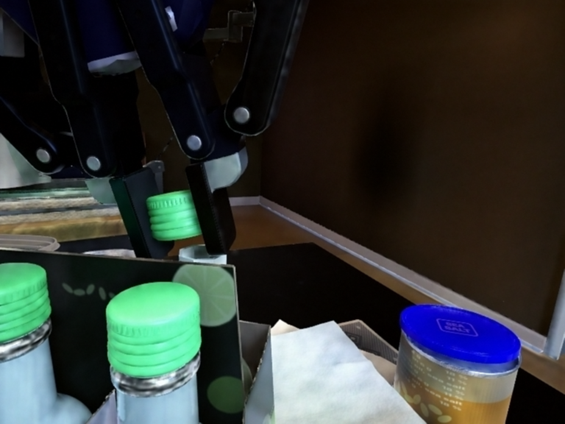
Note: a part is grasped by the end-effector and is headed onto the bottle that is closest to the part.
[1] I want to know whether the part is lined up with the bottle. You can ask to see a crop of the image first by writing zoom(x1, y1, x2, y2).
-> zoom(120, 130, 280, 290)
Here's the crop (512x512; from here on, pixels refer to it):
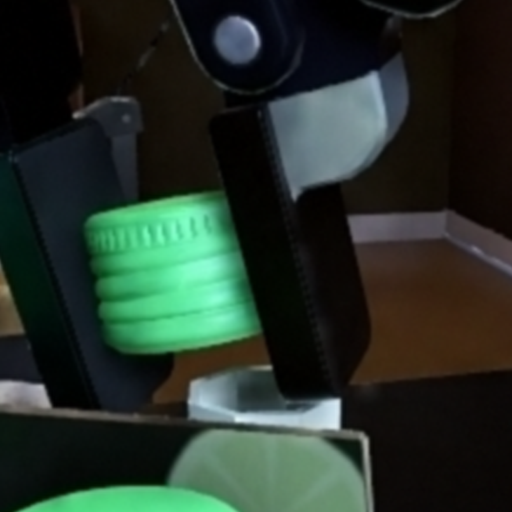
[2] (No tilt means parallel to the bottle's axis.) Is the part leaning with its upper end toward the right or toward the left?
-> Its upper end is leaning toward the left.
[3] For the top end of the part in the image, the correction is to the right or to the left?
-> right
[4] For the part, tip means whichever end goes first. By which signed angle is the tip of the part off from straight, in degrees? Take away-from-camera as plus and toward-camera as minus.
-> -8°
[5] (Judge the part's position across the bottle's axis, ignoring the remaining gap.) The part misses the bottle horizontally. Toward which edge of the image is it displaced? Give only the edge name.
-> left
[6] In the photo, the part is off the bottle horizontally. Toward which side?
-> The left side
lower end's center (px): (210, 331)
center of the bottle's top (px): (263, 389)
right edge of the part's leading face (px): (308, 312)
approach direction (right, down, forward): [-0.06, 0.97, 0.23]
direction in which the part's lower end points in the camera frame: [0.15, 0.98, 0.14]
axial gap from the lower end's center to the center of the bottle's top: 8 mm
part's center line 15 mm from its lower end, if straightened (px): (209, 217)
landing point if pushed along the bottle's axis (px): (211, 392)
